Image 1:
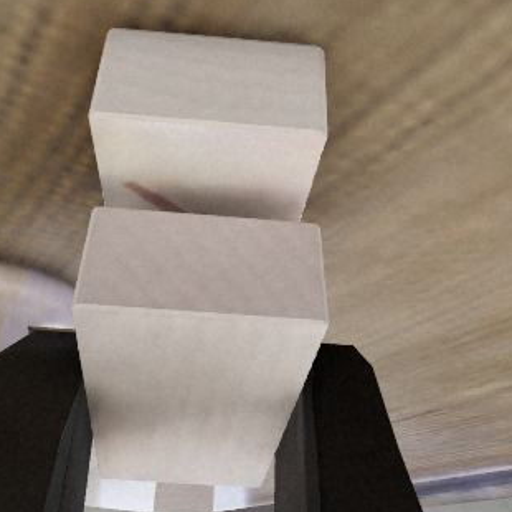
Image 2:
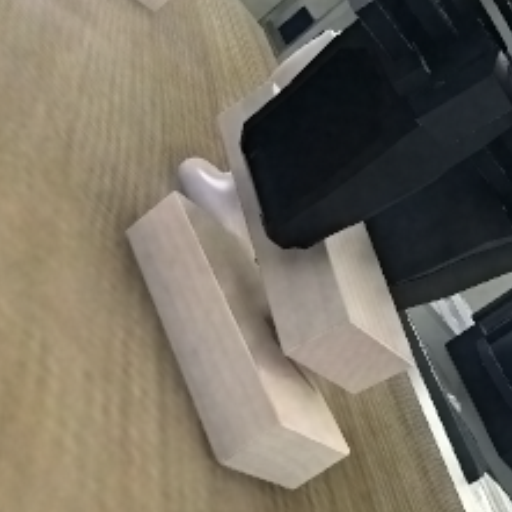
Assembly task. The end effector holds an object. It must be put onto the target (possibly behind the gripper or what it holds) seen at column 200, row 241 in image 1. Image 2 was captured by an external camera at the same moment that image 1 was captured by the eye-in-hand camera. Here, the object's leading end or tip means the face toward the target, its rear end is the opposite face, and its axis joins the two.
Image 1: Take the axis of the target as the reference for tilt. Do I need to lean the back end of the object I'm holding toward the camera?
No.
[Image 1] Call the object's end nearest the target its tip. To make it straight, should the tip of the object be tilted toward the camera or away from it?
The tip should be tilted 9° toward the camera.
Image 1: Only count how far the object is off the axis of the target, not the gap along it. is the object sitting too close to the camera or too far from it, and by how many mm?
too far from the camera, 9.8 mm
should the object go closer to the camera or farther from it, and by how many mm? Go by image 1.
closer to the camera, 9.8 mm
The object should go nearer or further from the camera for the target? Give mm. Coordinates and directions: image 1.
Nearer, 9.8 mm.
